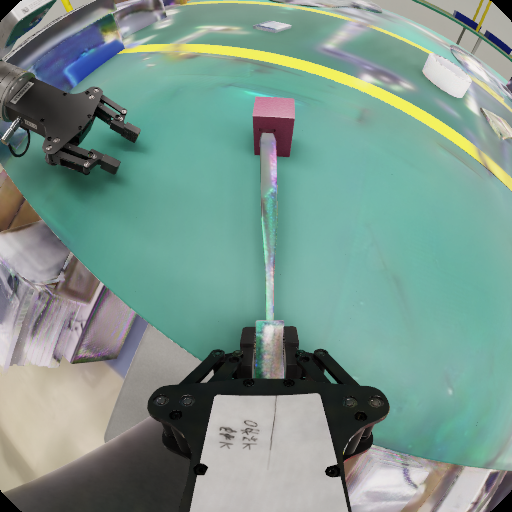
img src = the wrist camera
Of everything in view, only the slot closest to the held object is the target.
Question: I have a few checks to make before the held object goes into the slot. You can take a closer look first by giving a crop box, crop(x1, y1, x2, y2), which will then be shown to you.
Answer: crop(220, 100, 320, 200)
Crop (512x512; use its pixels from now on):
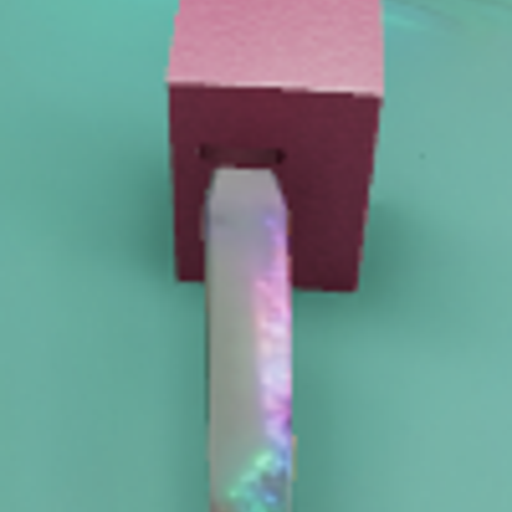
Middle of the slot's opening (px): [240, 154]
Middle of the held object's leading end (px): [244, 172]
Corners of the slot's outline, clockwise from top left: [196, 144], [284, 149], [283, 164], [197, 160]
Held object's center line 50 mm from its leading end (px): [250, 433]
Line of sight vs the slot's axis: 42 degrees
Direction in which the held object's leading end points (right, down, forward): [0.01, -0.97, 0.24]
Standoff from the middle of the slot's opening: 0.0067 m
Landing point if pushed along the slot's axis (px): [246, 145]
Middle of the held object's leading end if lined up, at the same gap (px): [238, 181]
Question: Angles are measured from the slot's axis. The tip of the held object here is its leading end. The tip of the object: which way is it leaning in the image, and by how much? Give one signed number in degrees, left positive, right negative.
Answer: 5°
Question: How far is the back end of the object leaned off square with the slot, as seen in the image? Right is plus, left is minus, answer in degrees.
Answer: 5°
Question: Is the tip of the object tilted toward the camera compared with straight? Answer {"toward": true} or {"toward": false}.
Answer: {"toward": true}
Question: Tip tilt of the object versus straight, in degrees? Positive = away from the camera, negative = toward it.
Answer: -4°
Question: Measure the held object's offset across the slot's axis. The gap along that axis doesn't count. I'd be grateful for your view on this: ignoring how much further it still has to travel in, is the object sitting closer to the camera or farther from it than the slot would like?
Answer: closer
